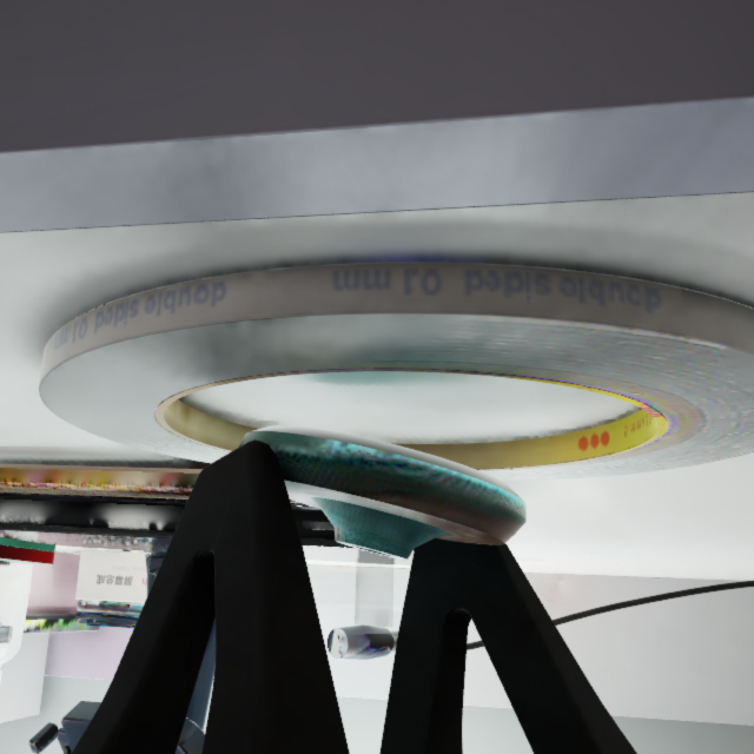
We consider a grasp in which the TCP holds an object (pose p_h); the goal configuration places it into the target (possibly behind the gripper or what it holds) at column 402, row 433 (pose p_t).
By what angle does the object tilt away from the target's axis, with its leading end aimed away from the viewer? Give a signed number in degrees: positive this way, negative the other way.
-1
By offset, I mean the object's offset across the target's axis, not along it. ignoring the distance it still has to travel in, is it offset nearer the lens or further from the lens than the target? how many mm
nearer the lens, 11.7 mm
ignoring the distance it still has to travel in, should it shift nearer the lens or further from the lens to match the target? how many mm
further from the lens, 11.7 mm
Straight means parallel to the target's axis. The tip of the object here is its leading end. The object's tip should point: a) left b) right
a
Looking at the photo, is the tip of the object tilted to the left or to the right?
To the right.
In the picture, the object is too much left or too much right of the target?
Too much left
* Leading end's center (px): (385, 458)
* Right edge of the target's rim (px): (649, 440)
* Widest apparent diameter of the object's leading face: 276 px
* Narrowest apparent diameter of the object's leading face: 38 px
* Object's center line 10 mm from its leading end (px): (370, 523)
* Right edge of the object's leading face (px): (521, 491)
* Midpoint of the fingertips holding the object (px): (353, 491)
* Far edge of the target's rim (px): (400, 470)
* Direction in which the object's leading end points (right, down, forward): [0.25, -0.94, 0.23]
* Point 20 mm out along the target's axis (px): (401, 556)
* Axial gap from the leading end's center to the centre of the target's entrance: 6.3 mm
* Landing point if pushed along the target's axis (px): (386, 418)
